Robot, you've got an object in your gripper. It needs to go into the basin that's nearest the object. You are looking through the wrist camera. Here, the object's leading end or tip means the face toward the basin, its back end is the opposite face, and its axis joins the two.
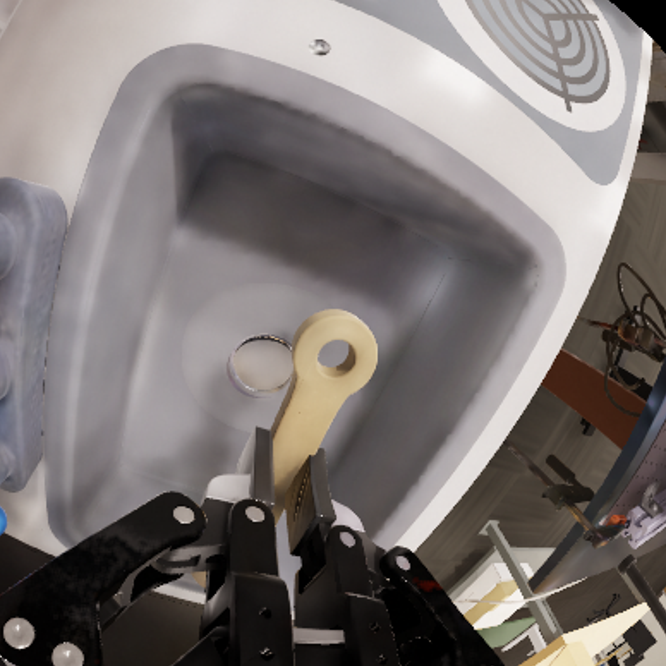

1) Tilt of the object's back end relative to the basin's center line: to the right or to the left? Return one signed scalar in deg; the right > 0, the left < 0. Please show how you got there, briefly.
Leading end at (265, 488)
10 mm back along its center line: (265, 504)
If it were straight, that would be at (265, 505)
The difference has a component of 0.2 px to the left
At about 2.5 px/mm, that's 0.2 / 2.5 = 0.1 mm
Its back end leans asin(0.1 / 10) = 1° that way, so its leading end points to the right
Final answer: -1
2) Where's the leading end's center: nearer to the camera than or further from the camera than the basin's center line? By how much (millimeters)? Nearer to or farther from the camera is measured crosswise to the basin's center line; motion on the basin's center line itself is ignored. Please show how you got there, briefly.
Leading end at (265, 488), basin at (263, 434)
Gap along the axis ≈ 3.8 mm
Pushed straight in, it lands at (265, 482)
Its miss has a component of 47.7 px further from the camera
Scale that way ≈ 1.92 px/mm
Offset = 47.7 / 1.92 = 24.8 mm
Final answer: Further, 24.8 mm
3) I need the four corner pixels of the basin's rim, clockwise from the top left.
(166, 68), (552, 265), (318, 605), (68, 540)
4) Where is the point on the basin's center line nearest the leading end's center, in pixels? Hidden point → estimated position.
(263, 440)
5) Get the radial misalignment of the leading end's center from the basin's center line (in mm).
24.8 mm
